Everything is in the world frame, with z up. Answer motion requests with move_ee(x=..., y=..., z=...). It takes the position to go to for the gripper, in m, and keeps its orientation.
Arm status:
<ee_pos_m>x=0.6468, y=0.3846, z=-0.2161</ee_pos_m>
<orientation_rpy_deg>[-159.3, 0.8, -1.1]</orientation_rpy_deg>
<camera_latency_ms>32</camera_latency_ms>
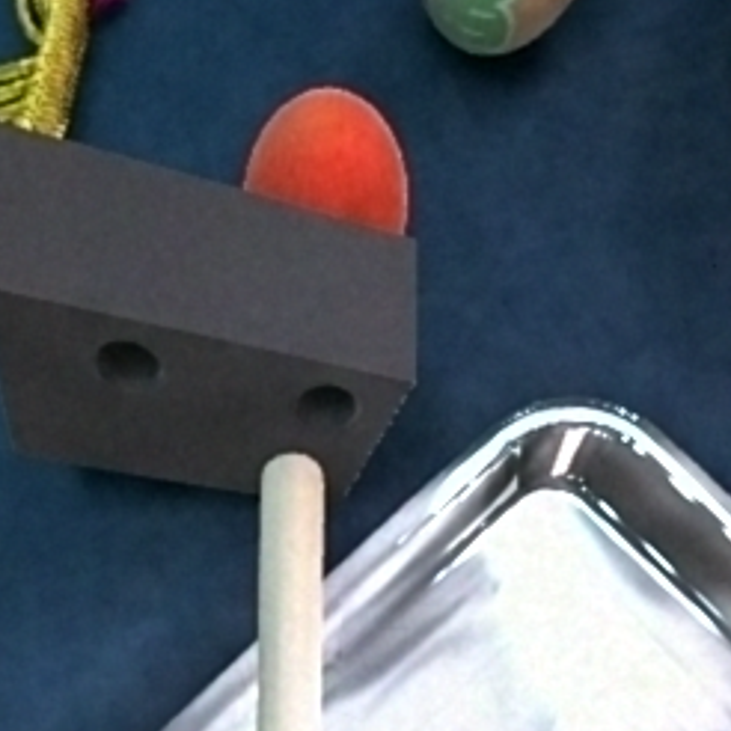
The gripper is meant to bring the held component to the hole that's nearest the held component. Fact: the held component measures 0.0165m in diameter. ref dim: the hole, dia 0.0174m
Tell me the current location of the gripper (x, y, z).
x=0.6468, y=0.3846, z=-0.2161
